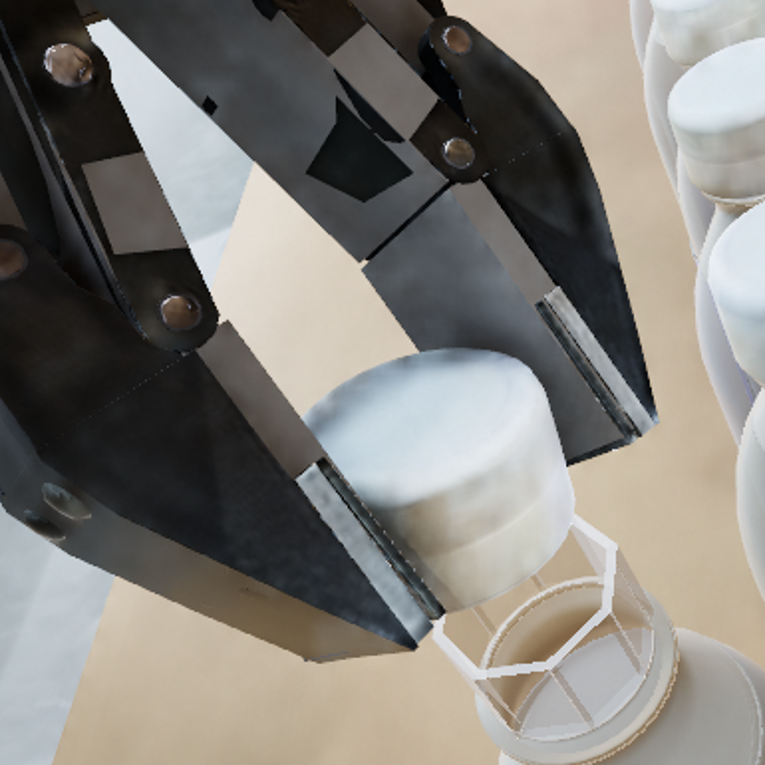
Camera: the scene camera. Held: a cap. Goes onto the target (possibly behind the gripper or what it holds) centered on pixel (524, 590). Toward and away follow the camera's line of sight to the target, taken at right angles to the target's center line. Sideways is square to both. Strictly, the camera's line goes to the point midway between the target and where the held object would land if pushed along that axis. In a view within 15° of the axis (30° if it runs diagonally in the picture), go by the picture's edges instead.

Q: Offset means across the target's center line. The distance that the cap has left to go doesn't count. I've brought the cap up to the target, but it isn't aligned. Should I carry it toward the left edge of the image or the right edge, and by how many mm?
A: The right edge, 3 mm
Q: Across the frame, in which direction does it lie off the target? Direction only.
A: left
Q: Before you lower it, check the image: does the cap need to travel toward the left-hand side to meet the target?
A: No
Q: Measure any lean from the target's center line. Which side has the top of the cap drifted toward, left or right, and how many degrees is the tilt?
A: Right, 13.0°
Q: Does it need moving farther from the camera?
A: No.
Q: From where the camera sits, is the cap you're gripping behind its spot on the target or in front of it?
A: Behind
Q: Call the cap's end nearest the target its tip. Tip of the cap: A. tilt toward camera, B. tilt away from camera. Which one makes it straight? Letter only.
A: B
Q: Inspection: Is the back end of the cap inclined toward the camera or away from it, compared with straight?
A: The back end is inclined 4.7° away from the camera.
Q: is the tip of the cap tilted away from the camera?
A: no
